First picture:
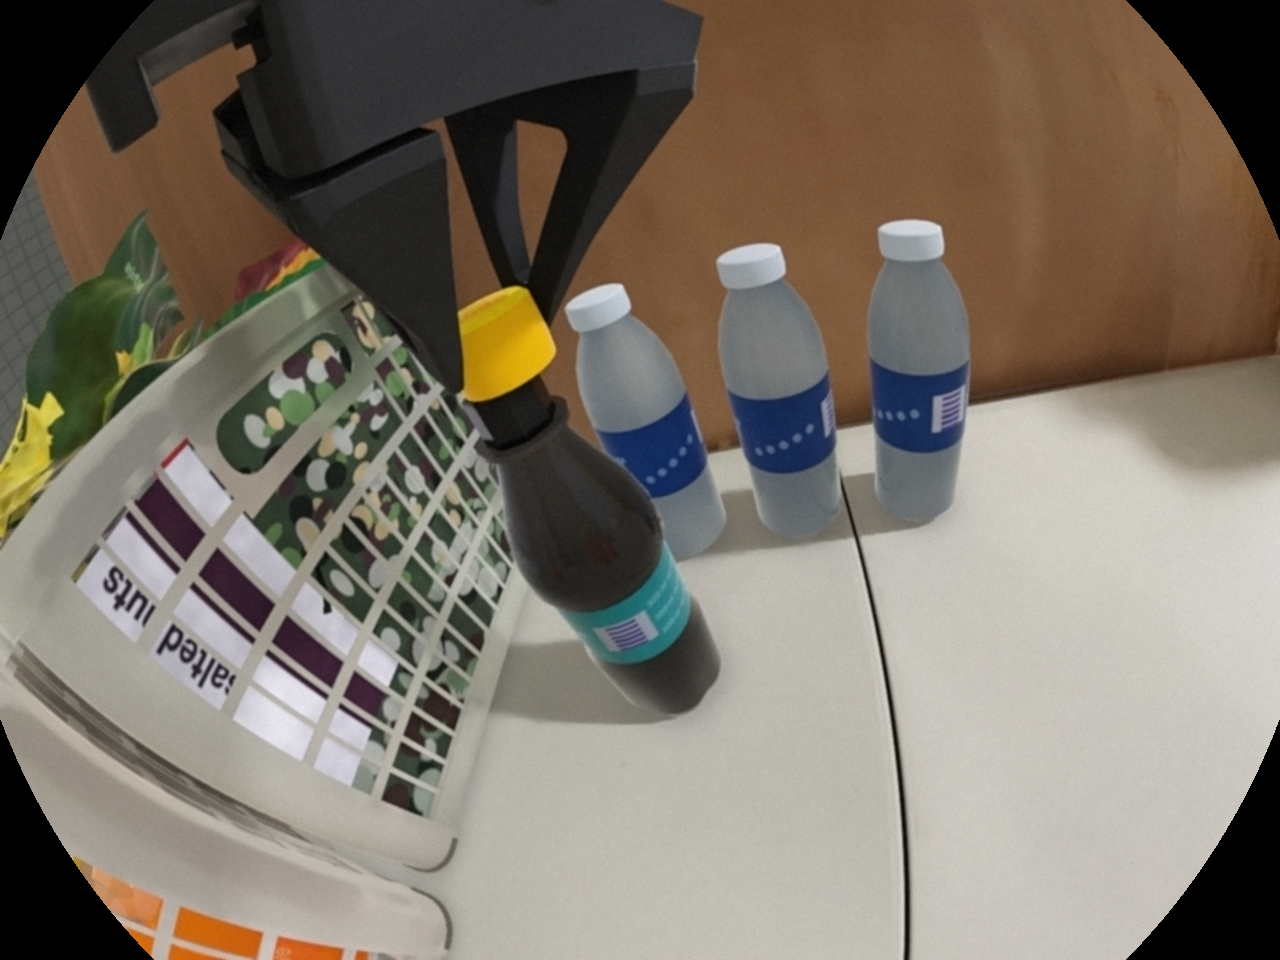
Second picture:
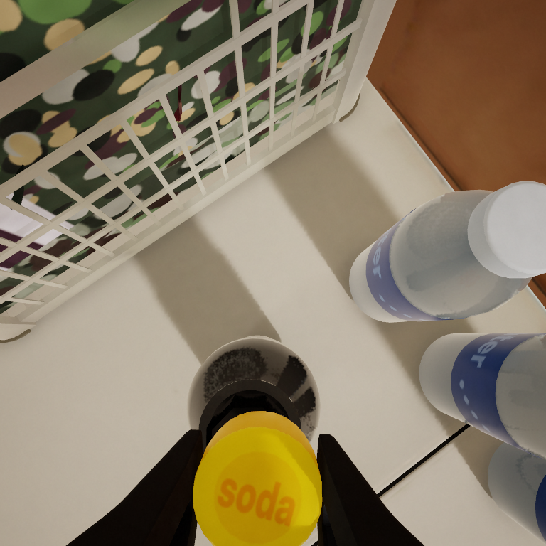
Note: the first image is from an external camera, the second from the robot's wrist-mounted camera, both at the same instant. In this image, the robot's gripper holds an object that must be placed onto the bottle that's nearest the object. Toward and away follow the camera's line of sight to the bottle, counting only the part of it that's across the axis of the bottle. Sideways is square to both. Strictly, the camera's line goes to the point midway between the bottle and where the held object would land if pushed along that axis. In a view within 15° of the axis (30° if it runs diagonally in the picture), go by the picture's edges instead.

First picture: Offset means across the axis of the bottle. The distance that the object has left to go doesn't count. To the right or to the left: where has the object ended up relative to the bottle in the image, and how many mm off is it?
To the right, 4.5 mm

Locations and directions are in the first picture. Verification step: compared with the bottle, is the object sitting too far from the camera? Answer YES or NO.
NO

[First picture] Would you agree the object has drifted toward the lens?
Yes

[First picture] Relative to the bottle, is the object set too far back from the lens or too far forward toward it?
Too far forward toward the lens, 3.2 mm.
